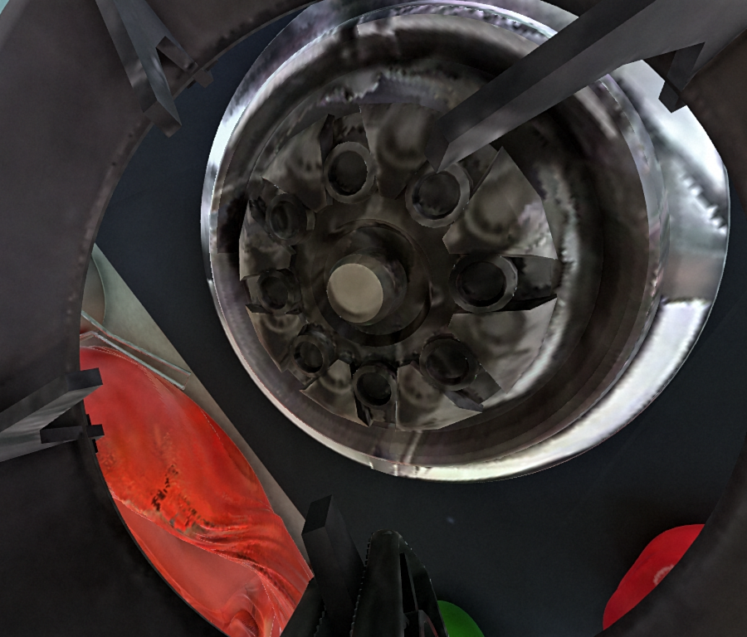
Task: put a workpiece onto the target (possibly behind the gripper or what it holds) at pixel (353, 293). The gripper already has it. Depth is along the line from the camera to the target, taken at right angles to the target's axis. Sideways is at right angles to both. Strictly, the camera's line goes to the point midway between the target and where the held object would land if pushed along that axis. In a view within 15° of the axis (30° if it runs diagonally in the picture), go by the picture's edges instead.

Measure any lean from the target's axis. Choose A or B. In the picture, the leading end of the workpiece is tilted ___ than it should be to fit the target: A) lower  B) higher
A
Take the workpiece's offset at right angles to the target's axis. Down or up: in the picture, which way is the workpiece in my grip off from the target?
up
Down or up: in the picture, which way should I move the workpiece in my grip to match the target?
down
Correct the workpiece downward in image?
Yes
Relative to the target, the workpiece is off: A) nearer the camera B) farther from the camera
A
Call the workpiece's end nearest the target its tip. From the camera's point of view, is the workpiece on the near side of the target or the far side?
The near side.
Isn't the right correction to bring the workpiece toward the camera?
No
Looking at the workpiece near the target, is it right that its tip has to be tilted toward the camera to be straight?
Yes
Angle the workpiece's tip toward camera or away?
toward
